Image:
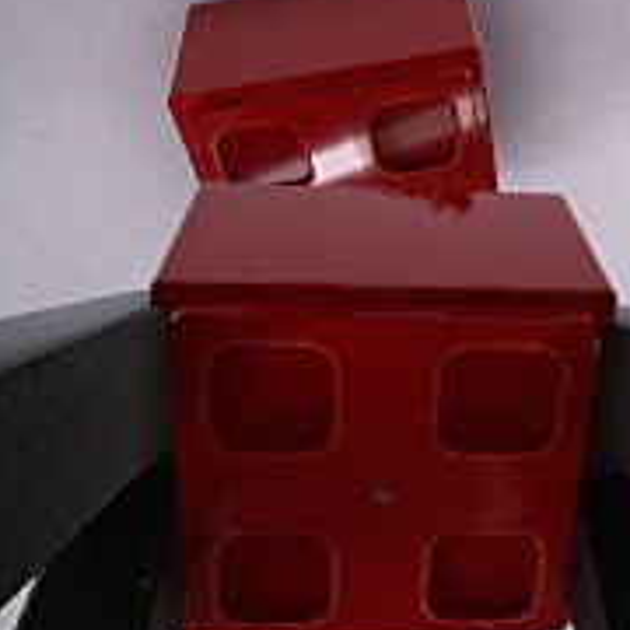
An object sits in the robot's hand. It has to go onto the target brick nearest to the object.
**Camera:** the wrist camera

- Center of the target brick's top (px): [355, 208]
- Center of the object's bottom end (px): [380, 349]
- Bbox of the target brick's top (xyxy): [178, 69, 501, 322]
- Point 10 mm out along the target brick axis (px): [357, 271]
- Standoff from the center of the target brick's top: 20.7 mm
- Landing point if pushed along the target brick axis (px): [372, 207]
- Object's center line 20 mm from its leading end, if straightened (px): [390, 543]

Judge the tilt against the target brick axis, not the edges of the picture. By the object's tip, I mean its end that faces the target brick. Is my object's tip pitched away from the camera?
Yes.

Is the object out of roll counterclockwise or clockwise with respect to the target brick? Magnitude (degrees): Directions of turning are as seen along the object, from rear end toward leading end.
Clockwise, 13°

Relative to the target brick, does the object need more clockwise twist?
No.

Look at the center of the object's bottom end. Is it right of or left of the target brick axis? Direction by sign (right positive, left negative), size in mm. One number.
1.9

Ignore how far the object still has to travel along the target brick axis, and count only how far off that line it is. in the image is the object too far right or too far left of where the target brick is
too far right

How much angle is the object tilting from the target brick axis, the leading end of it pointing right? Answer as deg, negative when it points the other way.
1

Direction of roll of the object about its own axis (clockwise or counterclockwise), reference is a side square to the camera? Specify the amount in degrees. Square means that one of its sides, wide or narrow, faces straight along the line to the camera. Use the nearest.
Clockwise, 3°
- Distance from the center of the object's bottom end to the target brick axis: 1.9 mm
